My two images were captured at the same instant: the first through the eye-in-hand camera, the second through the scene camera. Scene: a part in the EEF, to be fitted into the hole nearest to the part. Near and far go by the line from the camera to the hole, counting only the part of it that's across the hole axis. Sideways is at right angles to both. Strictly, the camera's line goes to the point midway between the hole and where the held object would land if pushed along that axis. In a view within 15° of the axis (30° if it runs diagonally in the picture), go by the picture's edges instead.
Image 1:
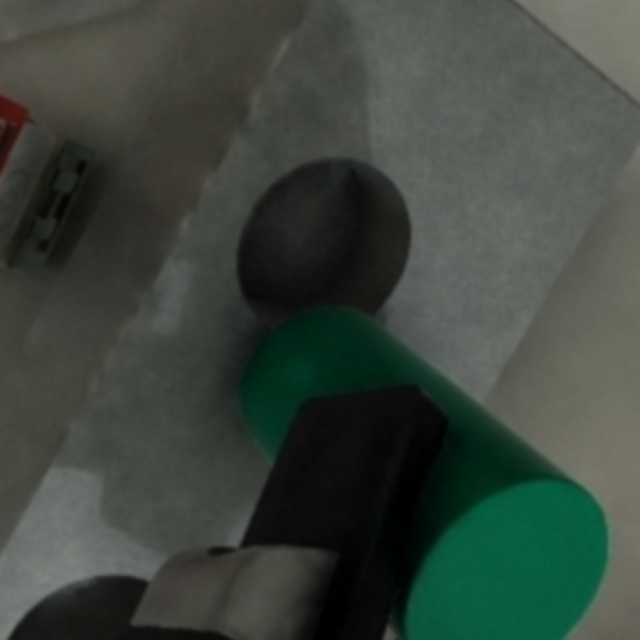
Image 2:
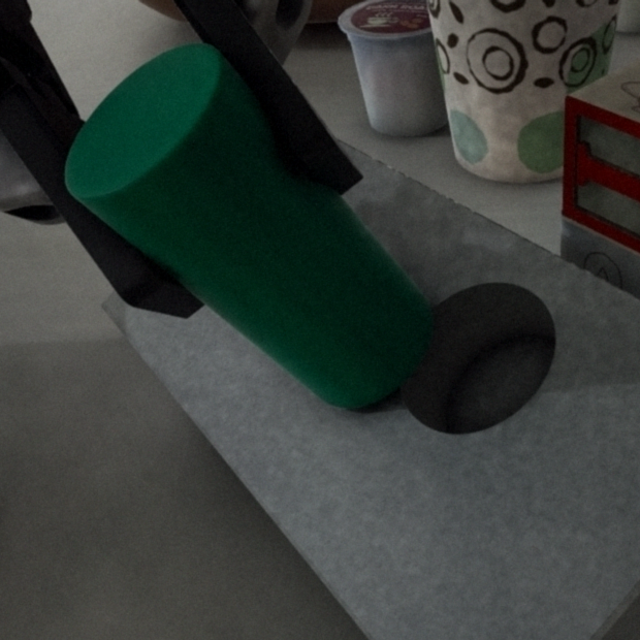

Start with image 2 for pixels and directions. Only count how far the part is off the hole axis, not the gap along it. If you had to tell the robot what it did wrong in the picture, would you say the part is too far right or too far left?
I'd say it's too far left.
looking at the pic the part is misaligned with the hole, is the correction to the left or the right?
to the right
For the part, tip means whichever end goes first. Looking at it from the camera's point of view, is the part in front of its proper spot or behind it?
behind
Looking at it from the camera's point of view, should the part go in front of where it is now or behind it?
front
